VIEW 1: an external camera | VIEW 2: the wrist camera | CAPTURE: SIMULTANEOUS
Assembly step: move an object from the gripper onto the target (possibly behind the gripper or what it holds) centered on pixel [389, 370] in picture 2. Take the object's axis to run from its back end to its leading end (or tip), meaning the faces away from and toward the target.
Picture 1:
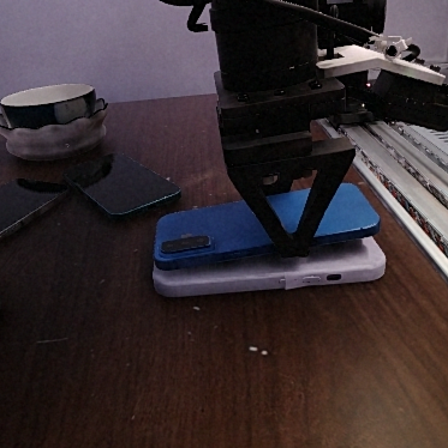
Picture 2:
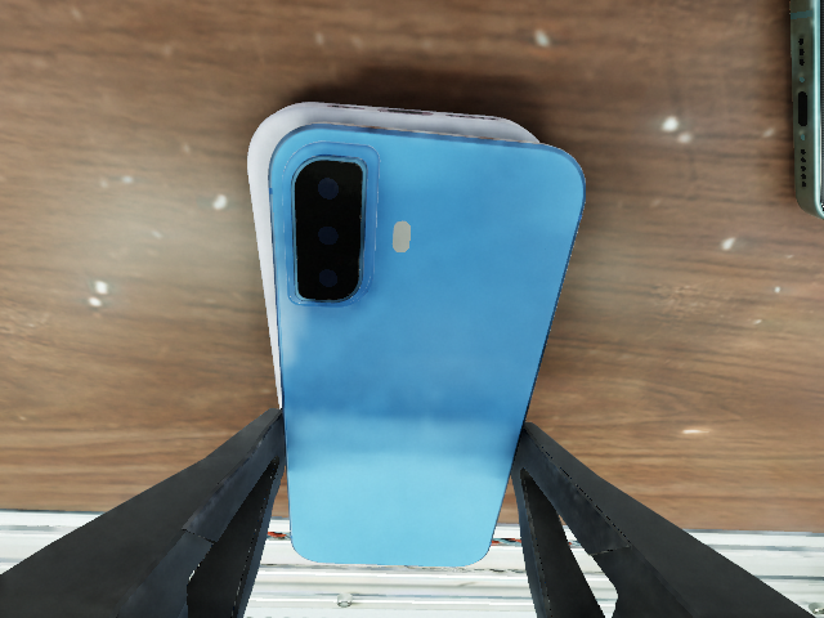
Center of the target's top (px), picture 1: (262, 245)
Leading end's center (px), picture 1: (260, 228)
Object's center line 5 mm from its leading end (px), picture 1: (259, 222)
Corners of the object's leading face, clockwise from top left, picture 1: (160, 224), (354, 189), (386, 235), (154, 274)
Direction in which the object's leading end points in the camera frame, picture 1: [0.20, 0.86, 0.47]
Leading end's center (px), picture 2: (406, 393)
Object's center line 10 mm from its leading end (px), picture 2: (406, 415)
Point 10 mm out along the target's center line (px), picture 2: (389, 392)
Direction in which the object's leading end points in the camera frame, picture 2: [-0.02, -0.45, 0.89]
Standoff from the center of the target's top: 10.3 mm
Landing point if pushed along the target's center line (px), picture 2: (406, 370)
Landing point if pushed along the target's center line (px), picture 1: (261, 242)
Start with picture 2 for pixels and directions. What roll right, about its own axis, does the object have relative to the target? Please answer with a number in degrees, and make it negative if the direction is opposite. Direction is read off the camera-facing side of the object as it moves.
1.0
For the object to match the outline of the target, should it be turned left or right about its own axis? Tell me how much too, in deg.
Left, 1.0°
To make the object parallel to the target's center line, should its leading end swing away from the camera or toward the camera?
Toward
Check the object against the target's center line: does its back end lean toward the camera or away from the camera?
Toward
